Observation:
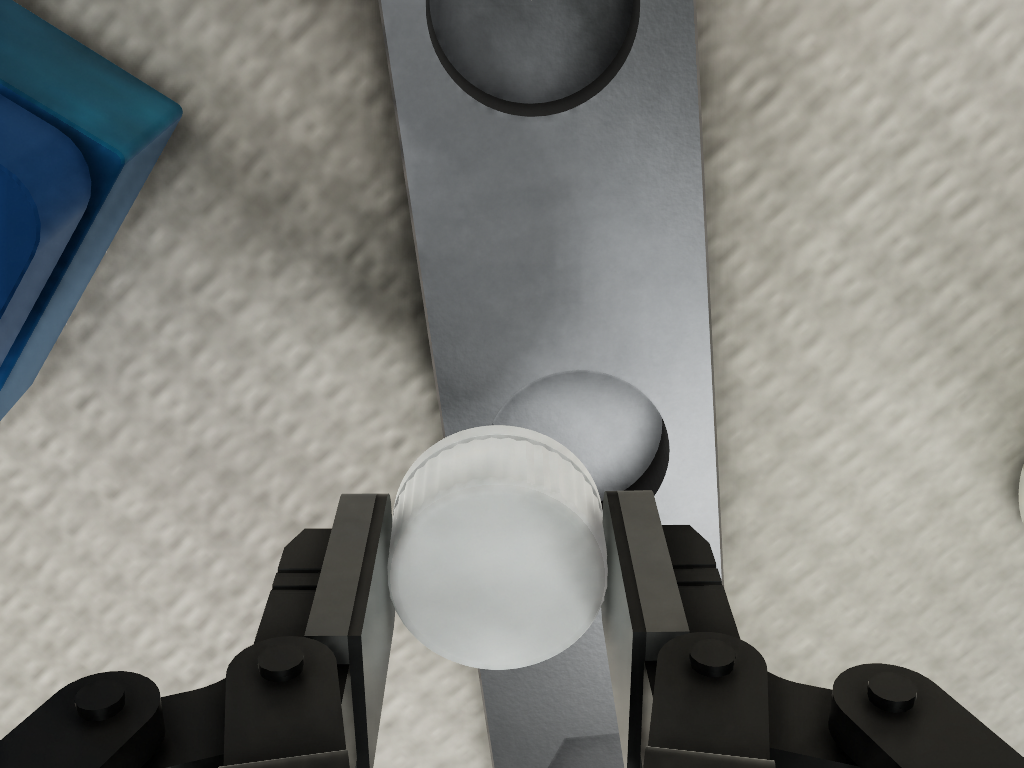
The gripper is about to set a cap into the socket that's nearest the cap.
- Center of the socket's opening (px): (577, 454)
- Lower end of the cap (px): (498, 519)
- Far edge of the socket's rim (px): (581, 534)
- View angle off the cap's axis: 28.9°
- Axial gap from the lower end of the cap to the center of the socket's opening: 31.1 mm
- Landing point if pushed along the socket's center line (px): (498, 430)

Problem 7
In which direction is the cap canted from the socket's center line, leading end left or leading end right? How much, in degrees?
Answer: Right, 0.1°

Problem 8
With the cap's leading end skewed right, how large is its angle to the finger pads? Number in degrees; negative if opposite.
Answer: 0.3

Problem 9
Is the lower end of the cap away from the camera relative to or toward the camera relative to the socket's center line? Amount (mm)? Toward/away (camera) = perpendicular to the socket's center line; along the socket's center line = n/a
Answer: Toward, 5.9 mm

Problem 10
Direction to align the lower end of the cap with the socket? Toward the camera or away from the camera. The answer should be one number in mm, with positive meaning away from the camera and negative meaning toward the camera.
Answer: 5.9
